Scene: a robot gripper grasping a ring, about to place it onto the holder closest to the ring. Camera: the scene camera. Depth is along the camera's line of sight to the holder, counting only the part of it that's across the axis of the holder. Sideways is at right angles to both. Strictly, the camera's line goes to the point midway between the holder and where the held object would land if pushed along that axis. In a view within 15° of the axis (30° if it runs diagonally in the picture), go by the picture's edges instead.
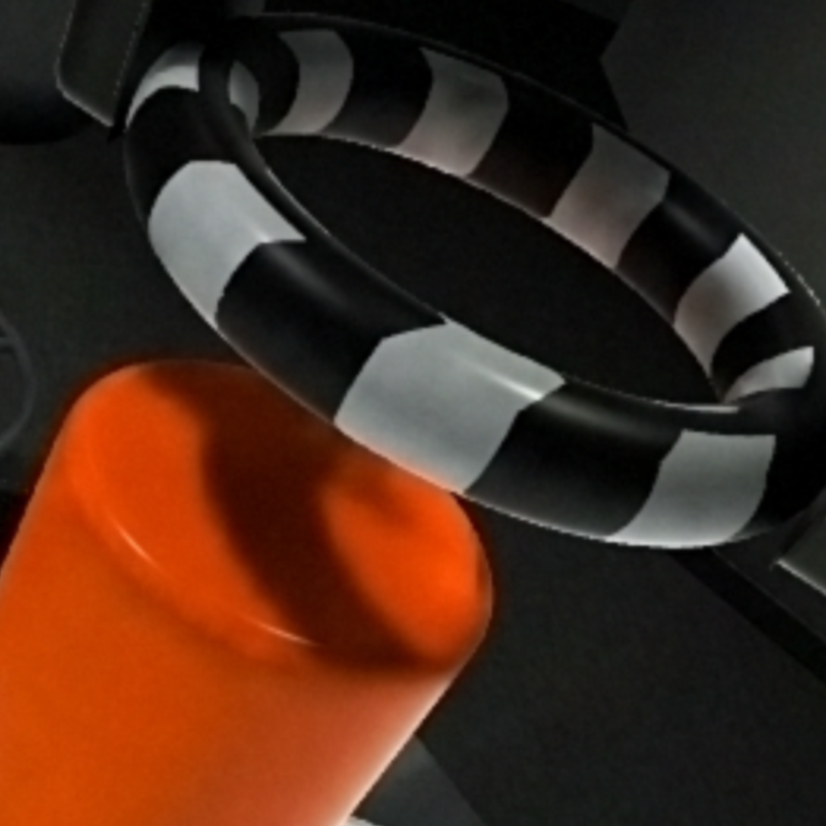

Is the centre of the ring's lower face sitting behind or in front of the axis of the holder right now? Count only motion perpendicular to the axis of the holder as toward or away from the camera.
behind

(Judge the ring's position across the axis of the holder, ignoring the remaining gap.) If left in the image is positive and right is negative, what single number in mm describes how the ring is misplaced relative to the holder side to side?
-4 mm

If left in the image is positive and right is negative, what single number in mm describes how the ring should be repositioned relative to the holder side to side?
+4 mm

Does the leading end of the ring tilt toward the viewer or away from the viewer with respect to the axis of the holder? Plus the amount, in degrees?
0°

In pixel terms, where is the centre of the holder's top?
[293, 488]

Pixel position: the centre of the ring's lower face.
[458, 311]

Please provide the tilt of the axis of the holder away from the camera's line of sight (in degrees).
59

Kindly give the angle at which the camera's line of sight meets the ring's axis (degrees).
66

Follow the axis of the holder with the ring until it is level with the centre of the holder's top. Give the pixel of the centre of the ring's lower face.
[347, 494]

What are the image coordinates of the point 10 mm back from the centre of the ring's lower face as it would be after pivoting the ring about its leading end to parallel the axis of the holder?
[524, 204]
